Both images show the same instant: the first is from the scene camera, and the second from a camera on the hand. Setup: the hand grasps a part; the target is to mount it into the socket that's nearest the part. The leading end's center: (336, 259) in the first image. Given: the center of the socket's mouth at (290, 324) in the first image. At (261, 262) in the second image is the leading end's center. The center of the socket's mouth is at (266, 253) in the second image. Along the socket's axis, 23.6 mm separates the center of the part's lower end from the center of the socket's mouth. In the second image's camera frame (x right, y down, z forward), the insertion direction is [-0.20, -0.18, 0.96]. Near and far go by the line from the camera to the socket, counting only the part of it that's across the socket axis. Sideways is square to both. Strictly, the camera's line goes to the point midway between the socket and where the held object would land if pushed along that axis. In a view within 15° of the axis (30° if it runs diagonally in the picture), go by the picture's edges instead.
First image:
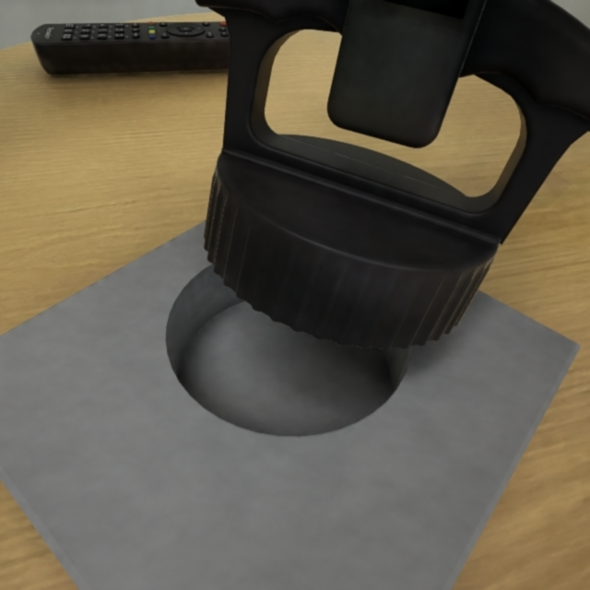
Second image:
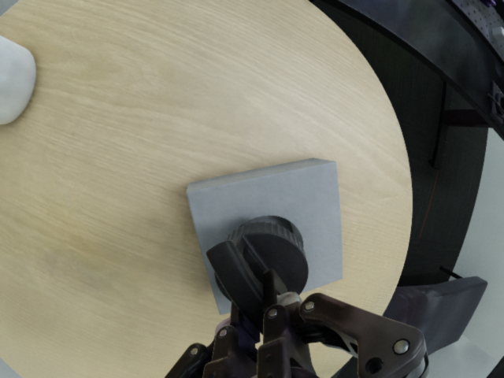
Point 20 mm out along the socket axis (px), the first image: (294, 275)
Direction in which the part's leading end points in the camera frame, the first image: [-0.23, 0.79, 0.57]
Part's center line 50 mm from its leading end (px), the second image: (261, 300)
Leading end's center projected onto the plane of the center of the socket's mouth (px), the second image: (254, 249)
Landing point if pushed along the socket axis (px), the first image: (326, 318)
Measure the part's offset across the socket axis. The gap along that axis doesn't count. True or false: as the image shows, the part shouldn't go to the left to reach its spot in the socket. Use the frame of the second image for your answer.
True
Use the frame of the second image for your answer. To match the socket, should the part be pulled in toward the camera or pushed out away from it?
Pushed out
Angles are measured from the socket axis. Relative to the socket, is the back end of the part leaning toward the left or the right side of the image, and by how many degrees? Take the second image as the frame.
Toward the left side, 13 degrees
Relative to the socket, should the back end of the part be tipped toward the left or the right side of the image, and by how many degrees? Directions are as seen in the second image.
Toward the right side, 13 degrees
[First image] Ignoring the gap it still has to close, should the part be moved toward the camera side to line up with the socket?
Yes
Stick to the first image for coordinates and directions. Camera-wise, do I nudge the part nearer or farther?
nearer
